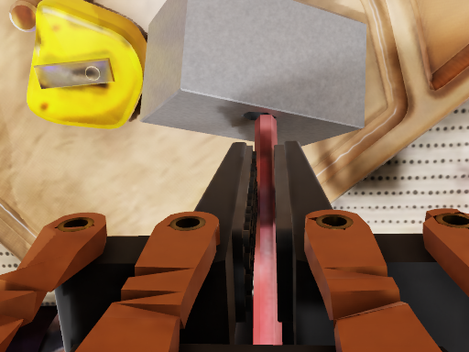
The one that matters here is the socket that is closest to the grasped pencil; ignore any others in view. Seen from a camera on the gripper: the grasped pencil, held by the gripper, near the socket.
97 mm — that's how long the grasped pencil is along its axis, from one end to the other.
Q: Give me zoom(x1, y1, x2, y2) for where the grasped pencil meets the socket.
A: zoom(220, 80, 340, 200)
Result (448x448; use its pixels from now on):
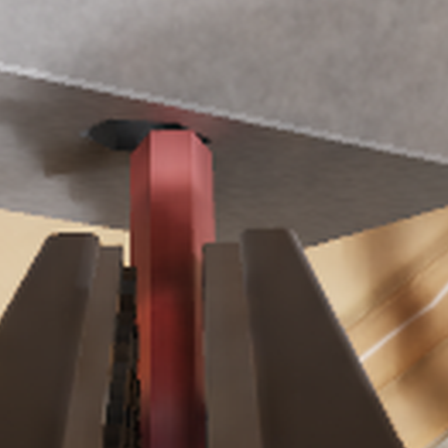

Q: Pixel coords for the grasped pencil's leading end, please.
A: (171,154)

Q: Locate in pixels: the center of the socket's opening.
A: (145,137)

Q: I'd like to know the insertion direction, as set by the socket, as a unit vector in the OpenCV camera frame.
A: [0.06, -0.99, 0.16]

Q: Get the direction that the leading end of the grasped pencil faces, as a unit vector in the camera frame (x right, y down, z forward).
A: [0.03, -0.83, 0.56]

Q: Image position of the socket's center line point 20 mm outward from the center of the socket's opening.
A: (133,344)

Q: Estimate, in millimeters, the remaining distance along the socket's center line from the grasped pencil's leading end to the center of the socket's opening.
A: 2.1 mm

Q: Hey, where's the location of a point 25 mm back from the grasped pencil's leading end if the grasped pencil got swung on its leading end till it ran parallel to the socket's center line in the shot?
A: (156,418)

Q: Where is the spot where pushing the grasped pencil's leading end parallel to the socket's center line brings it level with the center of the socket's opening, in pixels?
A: (172,133)

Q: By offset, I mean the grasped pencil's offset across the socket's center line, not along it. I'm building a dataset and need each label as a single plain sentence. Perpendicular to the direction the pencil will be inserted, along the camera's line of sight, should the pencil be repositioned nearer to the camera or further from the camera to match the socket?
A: It should be repositioned further from the camera.

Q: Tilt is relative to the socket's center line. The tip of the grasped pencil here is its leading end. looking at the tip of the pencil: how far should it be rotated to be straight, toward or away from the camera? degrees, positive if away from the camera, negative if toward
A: -25°

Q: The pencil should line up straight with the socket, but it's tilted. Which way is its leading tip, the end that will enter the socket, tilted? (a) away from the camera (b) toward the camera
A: a

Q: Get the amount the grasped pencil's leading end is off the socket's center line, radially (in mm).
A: 3.2 mm
